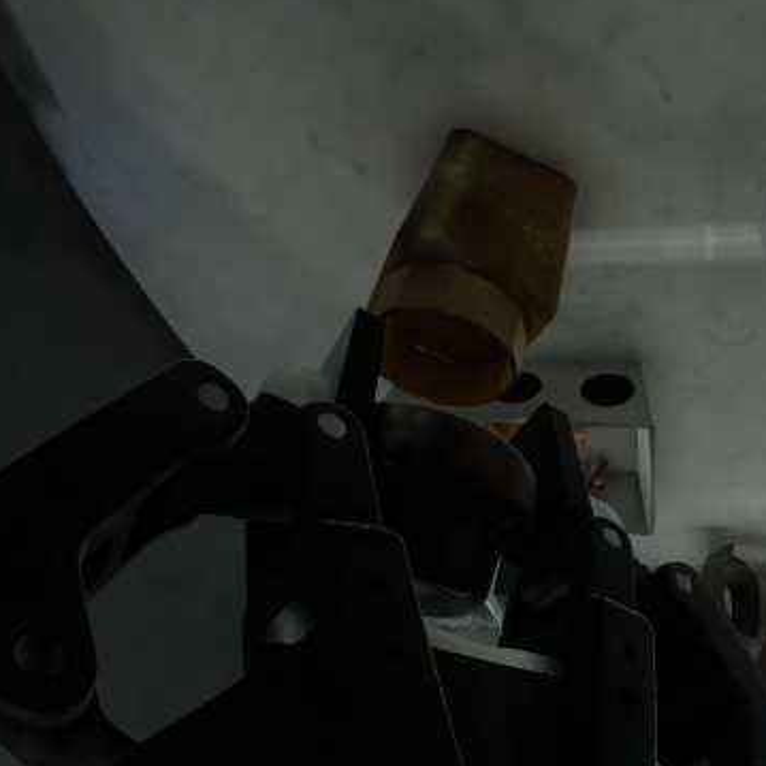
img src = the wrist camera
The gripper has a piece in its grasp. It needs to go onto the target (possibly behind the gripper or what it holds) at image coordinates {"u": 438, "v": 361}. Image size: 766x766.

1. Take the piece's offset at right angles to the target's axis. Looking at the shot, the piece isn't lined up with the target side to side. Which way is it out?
Right

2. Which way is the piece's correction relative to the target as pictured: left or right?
Left

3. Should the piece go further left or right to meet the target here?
left

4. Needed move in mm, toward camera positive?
1.8 mm

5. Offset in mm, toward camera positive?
-1.8 mm

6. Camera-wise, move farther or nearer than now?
Nearer

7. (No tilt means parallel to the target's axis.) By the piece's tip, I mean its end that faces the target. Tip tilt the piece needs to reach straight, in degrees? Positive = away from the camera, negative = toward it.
-5.1°

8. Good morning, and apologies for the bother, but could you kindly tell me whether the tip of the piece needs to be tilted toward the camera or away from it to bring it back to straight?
Toward

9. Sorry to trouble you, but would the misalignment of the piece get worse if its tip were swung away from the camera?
Yes
